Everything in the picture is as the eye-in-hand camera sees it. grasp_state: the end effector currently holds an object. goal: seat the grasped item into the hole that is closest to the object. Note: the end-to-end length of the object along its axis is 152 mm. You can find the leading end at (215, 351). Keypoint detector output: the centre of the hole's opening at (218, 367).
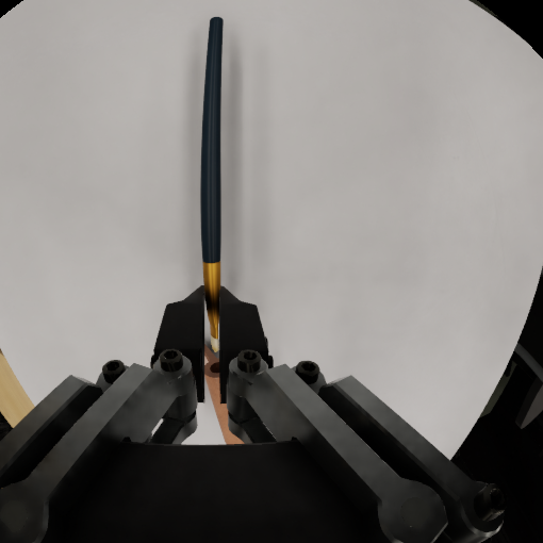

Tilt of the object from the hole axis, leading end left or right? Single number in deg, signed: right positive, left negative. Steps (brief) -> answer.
Leading end at (215, 351)
50 mm back along its center line: (211, 246)
If it were straight, that would be at (193, 249)
The difference has a component of 18.2 px right
At about 2.5 px/mm, that's 18.2 / 2.5 = 7.3 mm
Its rear end leans asin(7.3 / 50) = 8° that way, so its leading end points left
Answer: -8
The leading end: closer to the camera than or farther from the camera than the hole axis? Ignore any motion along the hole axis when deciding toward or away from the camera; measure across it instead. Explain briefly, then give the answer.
Leading end at (215, 351), hole at (218, 367)
Gap along the axis ≈ 8.3 mm
Pushed straight in, it lands at (218, 365)
Its miss has a component of 2.2 px farther from the camera
Scale that way ≈ 1.24 px/mm
Offset = 2.2 / 1.24 = 1.8 mm
Answer: Farther
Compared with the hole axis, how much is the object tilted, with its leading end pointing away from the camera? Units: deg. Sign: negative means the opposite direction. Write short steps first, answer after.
Leading end at (215, 351)
50 mm back along its center line: (211, 246)
If it were straight, that would be at (193, 249)
The difference has a component of 0.1 px farther from the camera
At about 0.54 px/mm, that's 0.1 / 0.54 = 0.2 mm
Its rear end leans asin(0.2 / 50) = 0° that way
Answer: 0
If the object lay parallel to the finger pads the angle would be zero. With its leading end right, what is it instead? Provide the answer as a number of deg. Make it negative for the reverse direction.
+2
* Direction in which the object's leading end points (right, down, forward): [-0.02, 0.89, 0.46]
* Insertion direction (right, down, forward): [0.12, 0.86, 0.49]
